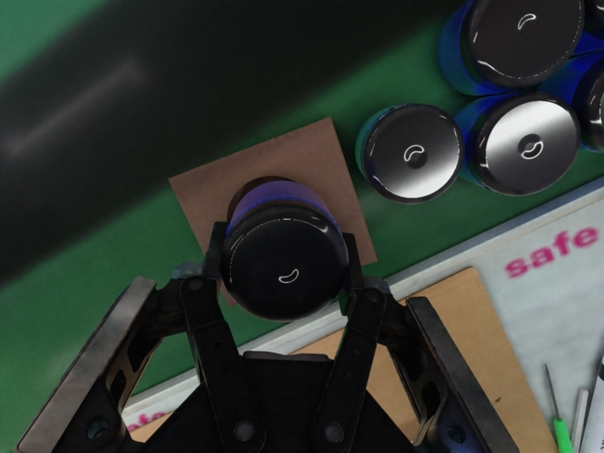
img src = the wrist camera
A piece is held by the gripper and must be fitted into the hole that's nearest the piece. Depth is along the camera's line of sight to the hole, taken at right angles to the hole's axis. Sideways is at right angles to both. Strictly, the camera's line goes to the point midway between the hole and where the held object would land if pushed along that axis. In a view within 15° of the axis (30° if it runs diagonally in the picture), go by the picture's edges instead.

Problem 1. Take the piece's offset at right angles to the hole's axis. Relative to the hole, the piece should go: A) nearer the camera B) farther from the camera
B
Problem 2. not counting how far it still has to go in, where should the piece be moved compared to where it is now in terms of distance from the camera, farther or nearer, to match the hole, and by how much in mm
farther, 3 mm
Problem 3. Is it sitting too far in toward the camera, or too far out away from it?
Too far in toward the camera
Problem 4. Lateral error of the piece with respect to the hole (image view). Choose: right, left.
Right
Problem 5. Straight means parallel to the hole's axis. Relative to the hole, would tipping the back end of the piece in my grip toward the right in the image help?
No
